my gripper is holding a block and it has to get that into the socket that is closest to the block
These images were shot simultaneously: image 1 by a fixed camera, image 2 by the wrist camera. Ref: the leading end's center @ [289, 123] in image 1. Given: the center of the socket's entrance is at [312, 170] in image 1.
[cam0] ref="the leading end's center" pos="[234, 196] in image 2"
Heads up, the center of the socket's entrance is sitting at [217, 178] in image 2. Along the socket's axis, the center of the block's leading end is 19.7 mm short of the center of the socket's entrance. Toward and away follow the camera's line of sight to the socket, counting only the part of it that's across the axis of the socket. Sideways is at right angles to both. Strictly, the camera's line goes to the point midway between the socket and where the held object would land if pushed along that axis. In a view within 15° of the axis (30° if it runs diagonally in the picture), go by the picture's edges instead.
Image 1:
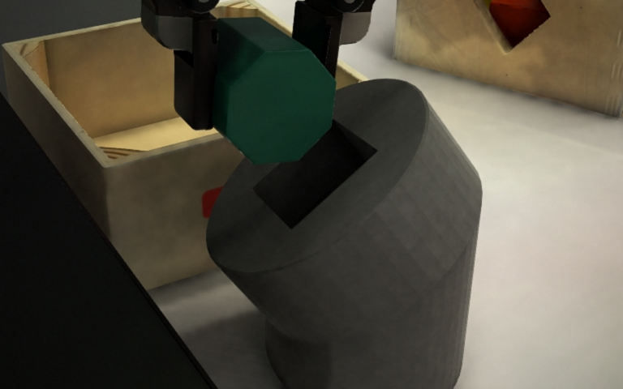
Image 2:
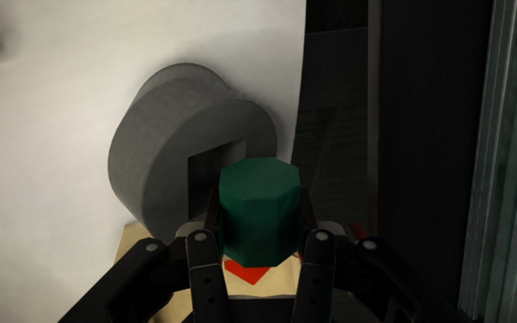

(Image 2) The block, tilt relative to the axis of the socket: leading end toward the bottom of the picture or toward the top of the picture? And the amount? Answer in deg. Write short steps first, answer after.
Leading end at [234, 196]
30 mm back along its center line: [277, 220]
If it were straight, that would be at [273, 227]
The difference has a component of 7.5 px toward the top of the picture
At about 2.12 px/mm, that's 7.5 / 2.12 = 3.5 mm
Its back end leans asin(3.5 / 30) = 7° that way, so its leading end points toward the bottom of the picture
=> down, 7 degrees
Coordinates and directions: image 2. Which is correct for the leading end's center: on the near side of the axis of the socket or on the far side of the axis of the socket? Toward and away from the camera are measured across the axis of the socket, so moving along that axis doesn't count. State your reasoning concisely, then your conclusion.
Image 2: leading end at [234, 196], socket at [217, 178]
Image 1: leading end at [289, 123], socket at [312, 170]
Let g be the gap along the axis, d the offset away from image 2's camera, and s the offset downward in image 2
s ≈ 2.4 mm
In image 2 it looks 12.6 mm out along the axis: 0.76 g + 0.65 d = 12.6
In image 1 it looks 4.2 mm across the axis (right is positive): -0.72 d + 0.69 s = 4.2
Solving: g = 19.6 mm, d = -3.5 mm
=> near side
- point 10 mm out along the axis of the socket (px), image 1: [295, 150]
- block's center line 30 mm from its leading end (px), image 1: [236, 64]
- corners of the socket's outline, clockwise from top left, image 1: [250, 188], [330, 117], [379, 150], [291, 229]
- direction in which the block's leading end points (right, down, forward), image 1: [0.56, 0.59, 0.59]
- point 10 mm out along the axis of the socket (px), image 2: [228, 186]
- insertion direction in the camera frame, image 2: [-0.66, -0.44, 0.61]
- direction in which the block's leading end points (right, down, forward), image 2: [-0.71, -0.32, 0.62]
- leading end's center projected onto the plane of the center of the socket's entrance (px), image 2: [211, 179]
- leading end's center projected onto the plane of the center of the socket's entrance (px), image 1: [322, 163]
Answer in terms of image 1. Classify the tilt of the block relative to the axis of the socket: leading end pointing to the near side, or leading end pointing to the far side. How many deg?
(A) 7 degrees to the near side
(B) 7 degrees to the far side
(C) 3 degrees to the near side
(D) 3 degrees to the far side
B
